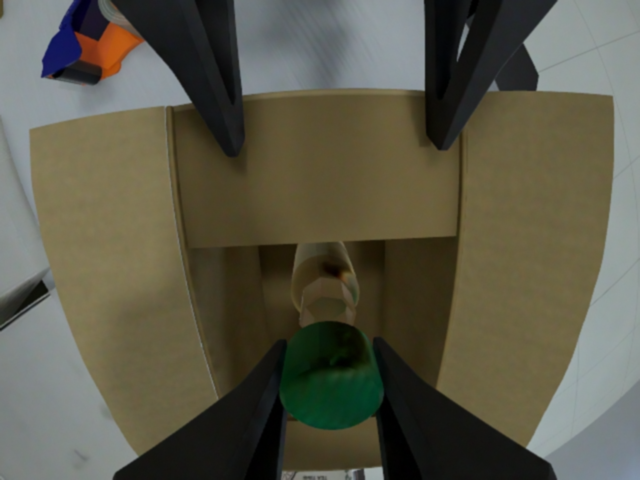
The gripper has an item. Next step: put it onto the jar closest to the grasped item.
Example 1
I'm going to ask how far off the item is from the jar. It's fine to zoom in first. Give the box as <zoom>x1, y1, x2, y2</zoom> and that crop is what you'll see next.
<zoom>230, 250, 410, 430</zoom>
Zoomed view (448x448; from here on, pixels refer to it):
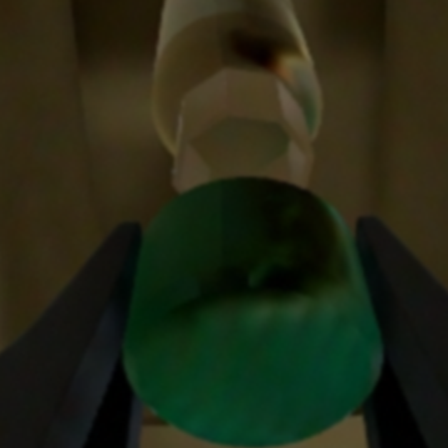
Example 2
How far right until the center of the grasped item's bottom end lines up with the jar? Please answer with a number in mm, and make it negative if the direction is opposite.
0.1
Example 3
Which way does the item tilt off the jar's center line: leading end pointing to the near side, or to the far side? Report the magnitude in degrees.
3° to the far side
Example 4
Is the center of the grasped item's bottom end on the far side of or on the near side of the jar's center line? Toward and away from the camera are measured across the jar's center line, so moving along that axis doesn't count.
near side
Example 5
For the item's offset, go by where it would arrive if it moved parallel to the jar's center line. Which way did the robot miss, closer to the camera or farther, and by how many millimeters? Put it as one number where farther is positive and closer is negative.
-3.2 mm
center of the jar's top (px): (243, 172)
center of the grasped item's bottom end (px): (248, 268)
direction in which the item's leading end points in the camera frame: [0.02, -0.23, 0.97]
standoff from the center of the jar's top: 33.0 mm
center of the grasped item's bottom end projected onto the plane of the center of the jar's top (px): (241, 157)
